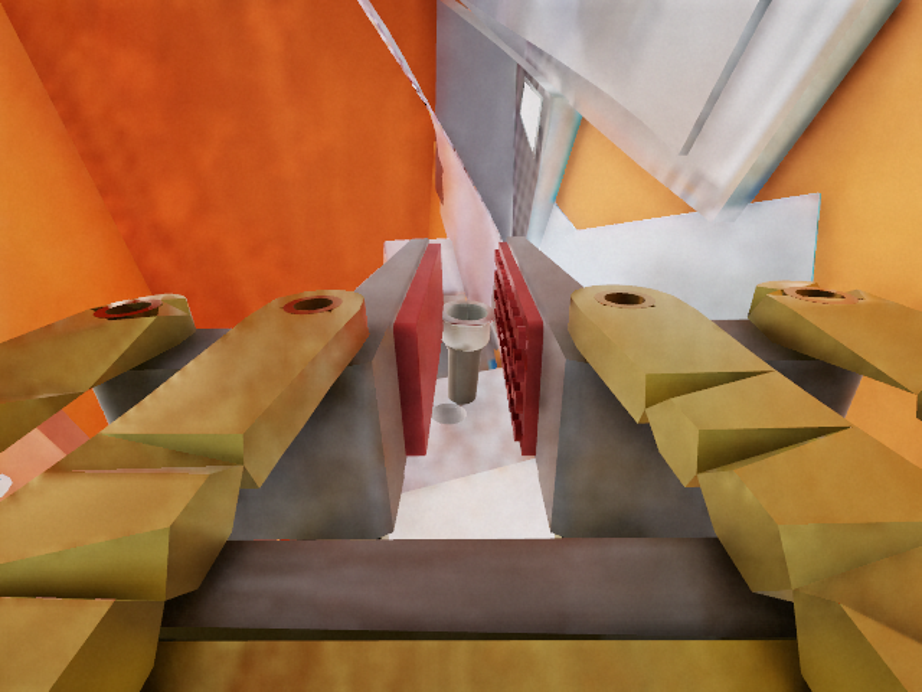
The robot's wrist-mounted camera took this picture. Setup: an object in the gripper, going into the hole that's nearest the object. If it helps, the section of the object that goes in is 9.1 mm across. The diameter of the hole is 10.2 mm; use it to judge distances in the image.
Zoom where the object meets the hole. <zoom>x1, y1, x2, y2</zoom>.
<zoom>360, 270, 560, 470</zoom>
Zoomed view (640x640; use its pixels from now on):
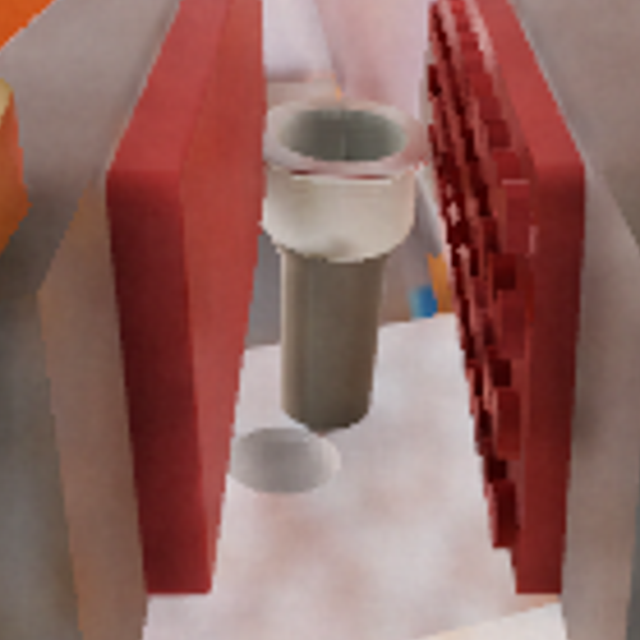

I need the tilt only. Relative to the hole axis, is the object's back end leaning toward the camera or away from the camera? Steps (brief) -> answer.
Leading end at (325, 407)
20 mm back along its center line: (336, 214)
If it were straight, that would be at (331, 208)
The difference has a component of 5.4 px toward the camera
At about 4.98 px/mm, that's 5.4 / 4.98 = 1.1 mm
Its back end leans asin(1.1 / 20) = 3° that way, so its leading end points away from the camera
Final answer: Toward

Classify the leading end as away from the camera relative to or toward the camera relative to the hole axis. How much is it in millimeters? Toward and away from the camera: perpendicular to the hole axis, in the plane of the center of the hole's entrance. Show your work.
Leading end at (325, 407), hole at (282, 459)
Gap along the axis ≈ 2.3 mm
Pushed straight in, it lands at (324, 428)
Its miss has a component of 31.8 px away from the camera
Scale that way ≈ 6.39 px/mm
Offset = 31.8 / 6.39 = 5.0 mm
Final answer: Away, 5.0 mm

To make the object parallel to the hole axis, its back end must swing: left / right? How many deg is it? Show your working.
Leading end at (325, 407)
20 mm back along its center line: (336, 214)
If it were straight, that would be at (331, 208)
The difference has a component of 4.7 px right
At about 11.87 px/mm, that's 4.7 / 11.87 = 0.4 mm
Its back end leans asin(0.4 / 20) = 1° that way, so its leading end points left
Final answer: Left, 1 degree

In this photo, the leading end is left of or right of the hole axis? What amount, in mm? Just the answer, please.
Right, 3.7 mm

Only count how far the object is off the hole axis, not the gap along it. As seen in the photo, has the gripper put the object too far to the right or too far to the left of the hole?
It has put it too far to the right.

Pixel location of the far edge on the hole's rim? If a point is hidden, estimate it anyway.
(284, 426)

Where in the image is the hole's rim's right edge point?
(340, 460)

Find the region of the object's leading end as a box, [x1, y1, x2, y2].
[280, 381, 370, 435]

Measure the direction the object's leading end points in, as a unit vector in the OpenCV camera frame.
[-0.05, 0.87, 0.49]

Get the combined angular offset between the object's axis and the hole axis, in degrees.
3 degrees
